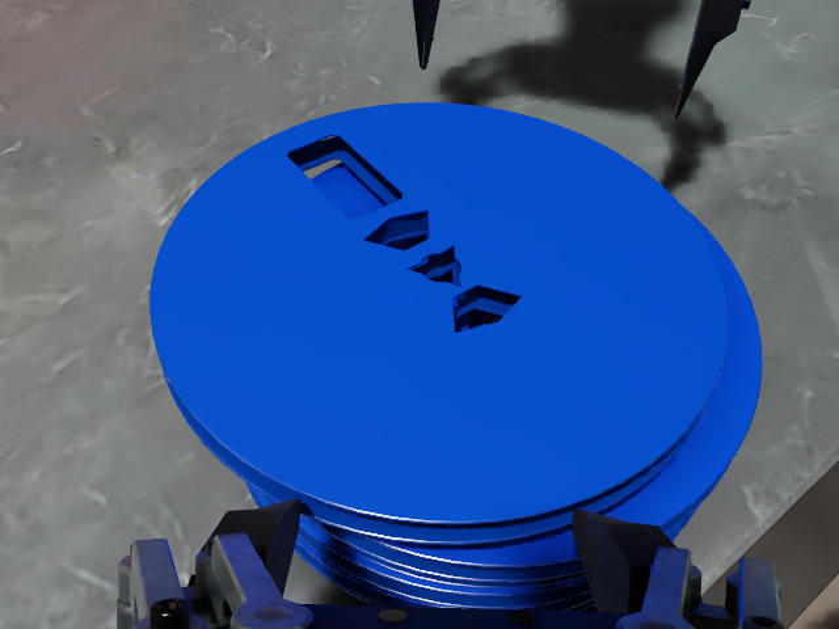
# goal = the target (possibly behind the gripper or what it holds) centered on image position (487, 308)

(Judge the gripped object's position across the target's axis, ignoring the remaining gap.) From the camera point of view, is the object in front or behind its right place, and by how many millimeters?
In front, 2 mm
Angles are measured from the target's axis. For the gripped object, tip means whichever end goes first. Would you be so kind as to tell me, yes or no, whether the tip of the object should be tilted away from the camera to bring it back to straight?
Yes
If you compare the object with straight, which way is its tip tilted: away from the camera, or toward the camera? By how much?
Toward the camera, 4 degrees
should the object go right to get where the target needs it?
yes
